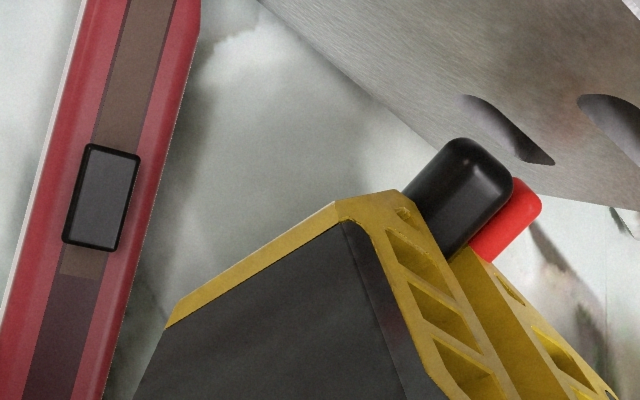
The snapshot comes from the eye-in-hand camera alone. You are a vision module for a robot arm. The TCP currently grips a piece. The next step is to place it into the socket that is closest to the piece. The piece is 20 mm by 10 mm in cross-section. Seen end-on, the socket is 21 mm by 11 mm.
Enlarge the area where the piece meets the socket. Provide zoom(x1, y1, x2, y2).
zoom(410, 80, 640, 310)
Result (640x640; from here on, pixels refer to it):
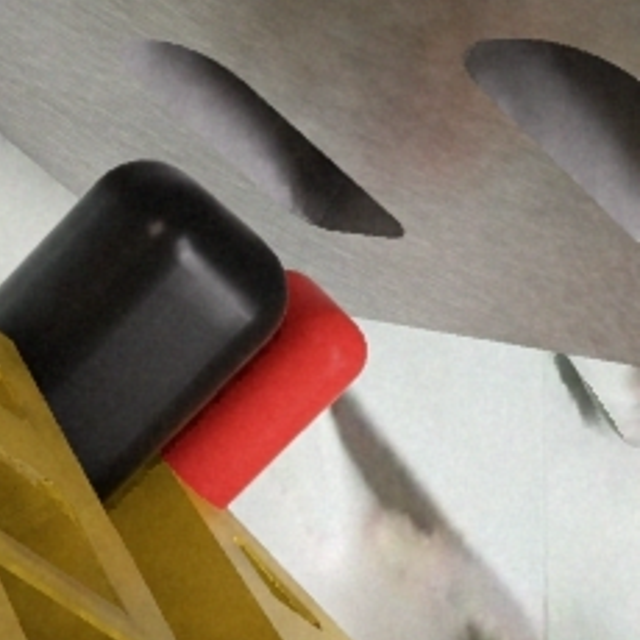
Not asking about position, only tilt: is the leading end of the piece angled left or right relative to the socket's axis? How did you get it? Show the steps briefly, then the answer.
Leading end at [265, 241]
10 mm back along its center line: [150, 358]
If it were straight, that would be at [181, 378]
The difference has a component of 36.7 px left
At about 16.59 px/mm, that's 36.7 / 16.59 = 2.2 mm
Its rear end leans asin(2.2 / 10) = 13° that way, so its leading end points right
Answer: Right
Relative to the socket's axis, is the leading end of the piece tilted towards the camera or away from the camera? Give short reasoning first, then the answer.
If it were straight, the piece would be seen about 73° from end-on
It's seen about 92° from end-on
Its rear end leans 92 - 73 = 19° away from the camera, so its leading end points towards the camera
Answer: Towards
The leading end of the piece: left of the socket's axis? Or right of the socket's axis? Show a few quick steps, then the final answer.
Leading end at [265, 241], socket at [256, 140]
Gap along the axis ≈ 5.4 mm
Pushed straight in, it lands at [310, 167]
Its miss has a component of 60.1 px right
Scale that way ≈ 16.49 px/mm
Offset = 60.1 / 16.49 = 3.6 mm
Answer: Right
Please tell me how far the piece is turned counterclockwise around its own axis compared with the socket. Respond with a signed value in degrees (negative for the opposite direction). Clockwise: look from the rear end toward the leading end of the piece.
-1
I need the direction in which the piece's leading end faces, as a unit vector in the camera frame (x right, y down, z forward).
[0.65, -0.72, -0.23]
